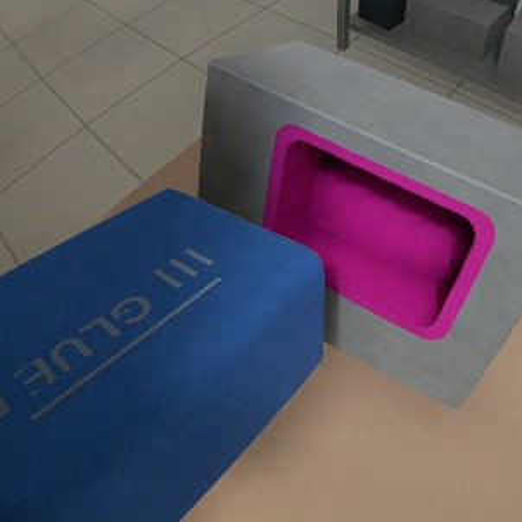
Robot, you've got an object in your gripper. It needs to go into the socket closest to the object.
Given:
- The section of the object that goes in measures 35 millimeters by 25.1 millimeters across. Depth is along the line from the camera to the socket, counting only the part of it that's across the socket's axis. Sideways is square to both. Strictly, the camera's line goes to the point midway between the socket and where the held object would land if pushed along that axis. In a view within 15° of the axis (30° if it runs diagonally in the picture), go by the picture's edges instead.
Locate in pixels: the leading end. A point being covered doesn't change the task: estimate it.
(246, 269)
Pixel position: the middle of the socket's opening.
(361, 238)
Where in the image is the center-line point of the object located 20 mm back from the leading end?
(164, 333)
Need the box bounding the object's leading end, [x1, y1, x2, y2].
[175, 183, 329, 352]
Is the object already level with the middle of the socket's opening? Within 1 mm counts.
No
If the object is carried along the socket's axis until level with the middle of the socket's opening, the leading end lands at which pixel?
(296, 230)
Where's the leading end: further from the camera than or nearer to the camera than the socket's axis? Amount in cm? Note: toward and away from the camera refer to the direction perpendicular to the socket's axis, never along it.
1.12 cm further
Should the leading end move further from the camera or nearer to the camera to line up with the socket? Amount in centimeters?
1.12 cm nearer
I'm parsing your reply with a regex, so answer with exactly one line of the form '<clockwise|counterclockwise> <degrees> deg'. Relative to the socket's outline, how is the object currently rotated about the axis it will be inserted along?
counterclockwise 10 deg
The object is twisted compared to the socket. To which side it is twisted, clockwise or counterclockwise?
Counterclockwise
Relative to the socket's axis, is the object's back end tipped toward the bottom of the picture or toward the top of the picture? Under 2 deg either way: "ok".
ok
